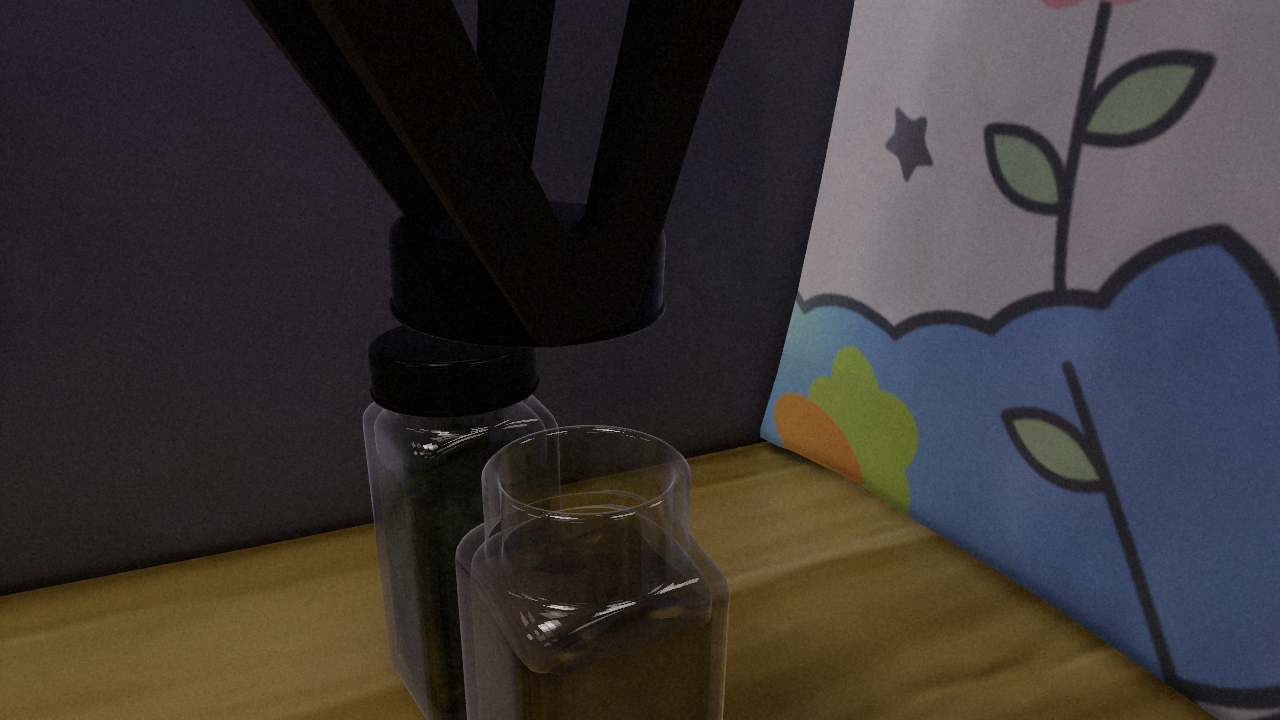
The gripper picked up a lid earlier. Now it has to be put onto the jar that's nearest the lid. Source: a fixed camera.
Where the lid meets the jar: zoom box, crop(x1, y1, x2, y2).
crop(270, 190, 790, 710)
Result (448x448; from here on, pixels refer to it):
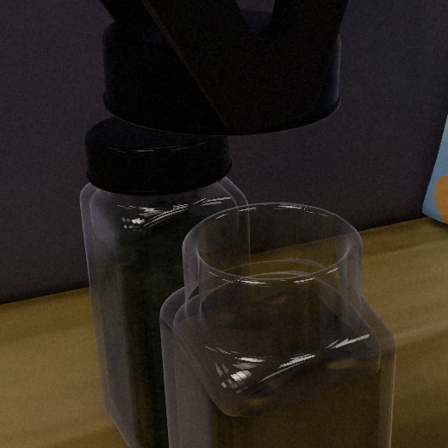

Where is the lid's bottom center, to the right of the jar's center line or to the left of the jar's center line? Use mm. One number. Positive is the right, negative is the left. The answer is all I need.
-8.9

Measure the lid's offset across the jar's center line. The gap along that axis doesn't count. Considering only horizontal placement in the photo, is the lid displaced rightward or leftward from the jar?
It's displaced leftward.

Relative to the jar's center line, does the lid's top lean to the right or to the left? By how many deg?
2° right

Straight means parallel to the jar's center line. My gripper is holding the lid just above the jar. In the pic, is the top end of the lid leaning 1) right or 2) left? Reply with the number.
1

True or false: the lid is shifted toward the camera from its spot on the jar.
True

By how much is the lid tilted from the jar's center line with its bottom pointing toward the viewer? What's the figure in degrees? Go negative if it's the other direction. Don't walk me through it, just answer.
-1

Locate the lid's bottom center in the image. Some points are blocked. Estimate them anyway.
(224, 98)

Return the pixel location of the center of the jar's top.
(272, 237)

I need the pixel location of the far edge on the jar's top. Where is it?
(269, 200)

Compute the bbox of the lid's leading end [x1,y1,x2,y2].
[103, 70, 340, 136]

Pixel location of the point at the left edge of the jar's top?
(181, 240)

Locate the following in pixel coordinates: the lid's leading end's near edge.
(220, 136)

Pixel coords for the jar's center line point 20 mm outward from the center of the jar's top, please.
(272, 147)

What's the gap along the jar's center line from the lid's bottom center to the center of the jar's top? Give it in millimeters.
31.6 mm

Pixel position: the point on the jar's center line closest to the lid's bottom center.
(271, 91)

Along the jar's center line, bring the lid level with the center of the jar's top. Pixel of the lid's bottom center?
(229, 248)

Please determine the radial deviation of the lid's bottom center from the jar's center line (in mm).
9.9
